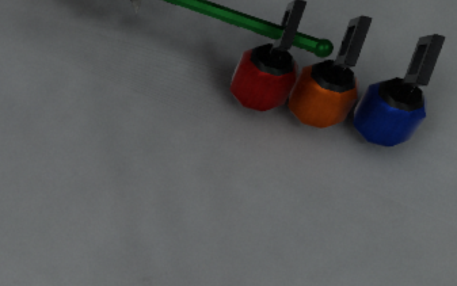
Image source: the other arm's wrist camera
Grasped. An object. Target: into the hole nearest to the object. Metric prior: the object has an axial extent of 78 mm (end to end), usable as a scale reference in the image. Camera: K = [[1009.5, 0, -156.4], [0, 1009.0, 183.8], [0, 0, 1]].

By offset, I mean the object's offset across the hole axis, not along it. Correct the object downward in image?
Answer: No

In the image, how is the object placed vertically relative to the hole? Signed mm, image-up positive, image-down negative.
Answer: -4 mm

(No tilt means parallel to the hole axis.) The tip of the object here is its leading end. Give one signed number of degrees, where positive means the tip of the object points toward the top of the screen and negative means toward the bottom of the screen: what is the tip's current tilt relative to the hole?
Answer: -4

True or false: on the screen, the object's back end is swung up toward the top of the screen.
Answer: True

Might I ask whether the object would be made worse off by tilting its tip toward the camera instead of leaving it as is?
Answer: Yes

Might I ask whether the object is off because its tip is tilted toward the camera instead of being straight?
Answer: Yes

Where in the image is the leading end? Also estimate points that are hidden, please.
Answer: x=332, y=51

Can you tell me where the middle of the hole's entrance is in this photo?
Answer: x=347, y=41

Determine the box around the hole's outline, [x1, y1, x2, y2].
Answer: [338, 25, 355, 56]

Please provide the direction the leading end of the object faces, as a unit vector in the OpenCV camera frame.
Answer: [0.82, 0.40, -0.41]

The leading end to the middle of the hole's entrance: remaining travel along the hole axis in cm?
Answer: 0.3 cm
